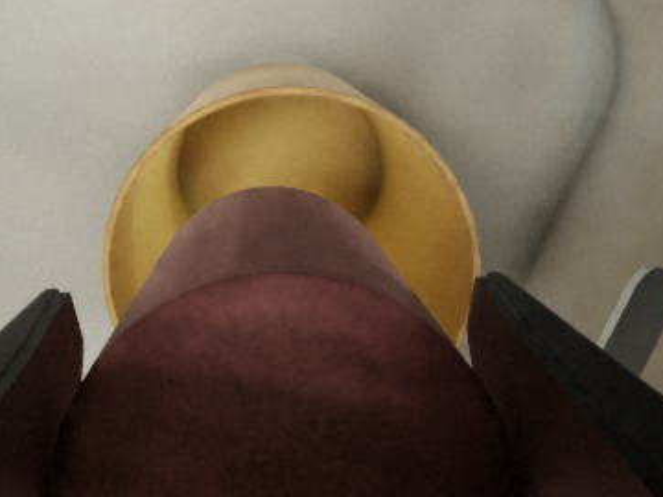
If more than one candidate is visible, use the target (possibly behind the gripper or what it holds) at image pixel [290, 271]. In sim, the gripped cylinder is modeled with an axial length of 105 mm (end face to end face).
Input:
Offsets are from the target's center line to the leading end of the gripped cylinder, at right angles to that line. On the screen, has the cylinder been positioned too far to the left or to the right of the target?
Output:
It has been positioned too far to the left.
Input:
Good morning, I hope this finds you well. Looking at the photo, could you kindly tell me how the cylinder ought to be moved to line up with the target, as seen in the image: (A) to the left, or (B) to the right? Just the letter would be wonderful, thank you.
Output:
B
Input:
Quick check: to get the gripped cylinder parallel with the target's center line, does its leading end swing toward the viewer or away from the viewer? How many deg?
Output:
13° toward
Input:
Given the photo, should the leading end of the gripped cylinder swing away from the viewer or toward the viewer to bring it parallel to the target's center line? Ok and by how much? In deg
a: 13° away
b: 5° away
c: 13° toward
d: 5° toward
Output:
c
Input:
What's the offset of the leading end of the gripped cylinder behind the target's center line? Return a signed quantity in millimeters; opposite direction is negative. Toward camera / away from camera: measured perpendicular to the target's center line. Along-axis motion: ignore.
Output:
-3.8
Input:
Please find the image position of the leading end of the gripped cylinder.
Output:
(272, 309)
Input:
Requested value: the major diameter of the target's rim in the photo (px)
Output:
363
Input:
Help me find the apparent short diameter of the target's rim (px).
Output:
341
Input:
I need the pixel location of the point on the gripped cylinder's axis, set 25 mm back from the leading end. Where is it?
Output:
(274, 337)
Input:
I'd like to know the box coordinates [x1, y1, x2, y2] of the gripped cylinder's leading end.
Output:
[150, 185, 396, 433]
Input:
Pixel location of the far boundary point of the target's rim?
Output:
(303, 439)
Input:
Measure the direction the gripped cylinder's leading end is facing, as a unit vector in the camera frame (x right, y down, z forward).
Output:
[0.05, 0.03, 1.00]
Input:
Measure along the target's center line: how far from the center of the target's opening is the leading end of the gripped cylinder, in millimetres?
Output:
27.4 mm
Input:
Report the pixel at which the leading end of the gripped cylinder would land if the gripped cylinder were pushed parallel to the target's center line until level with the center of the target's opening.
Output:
(269, 255)
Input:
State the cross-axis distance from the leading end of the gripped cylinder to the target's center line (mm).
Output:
5.4
